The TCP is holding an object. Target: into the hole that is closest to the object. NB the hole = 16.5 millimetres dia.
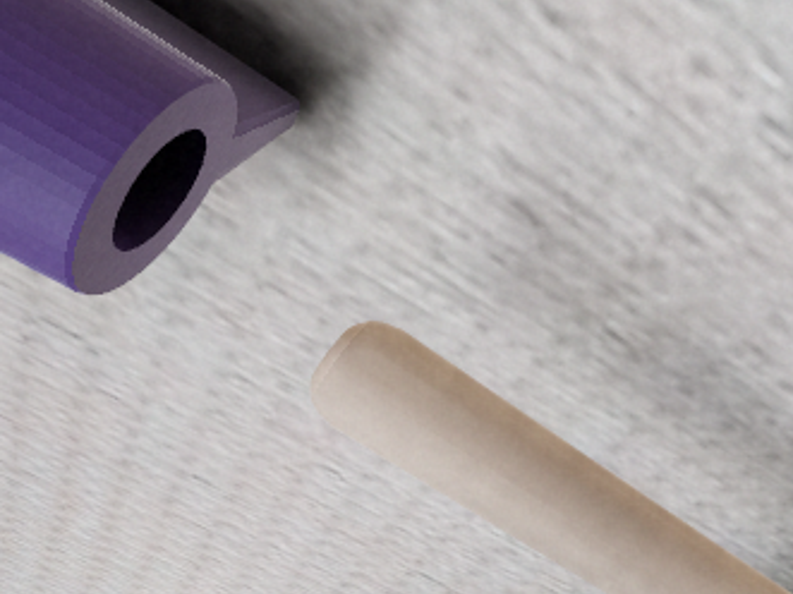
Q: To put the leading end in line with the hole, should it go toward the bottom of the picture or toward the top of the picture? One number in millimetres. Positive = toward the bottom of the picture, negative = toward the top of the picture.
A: -7
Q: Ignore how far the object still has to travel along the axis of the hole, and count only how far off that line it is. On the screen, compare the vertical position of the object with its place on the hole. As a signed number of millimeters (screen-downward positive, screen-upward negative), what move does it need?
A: -7 mm
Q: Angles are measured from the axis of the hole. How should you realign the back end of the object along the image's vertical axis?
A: Tilt it up
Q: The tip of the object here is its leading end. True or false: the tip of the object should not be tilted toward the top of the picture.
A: True
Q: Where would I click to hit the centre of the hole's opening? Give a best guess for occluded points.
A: (161, 190)
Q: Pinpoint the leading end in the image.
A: (330, 353)
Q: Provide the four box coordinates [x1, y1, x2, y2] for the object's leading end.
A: [299, 312, 361, 394]
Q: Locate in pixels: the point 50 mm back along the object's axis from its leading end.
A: (653, 555)
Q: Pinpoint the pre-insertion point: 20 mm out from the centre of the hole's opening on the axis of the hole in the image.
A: (331, 290)
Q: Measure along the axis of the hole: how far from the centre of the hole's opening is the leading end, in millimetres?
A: 24 mm
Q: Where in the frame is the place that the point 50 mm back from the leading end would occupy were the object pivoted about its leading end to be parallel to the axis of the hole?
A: (662, 538)
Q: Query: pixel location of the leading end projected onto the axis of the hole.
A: (360, 307)
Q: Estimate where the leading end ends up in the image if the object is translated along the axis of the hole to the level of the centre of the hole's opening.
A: (127, 240)
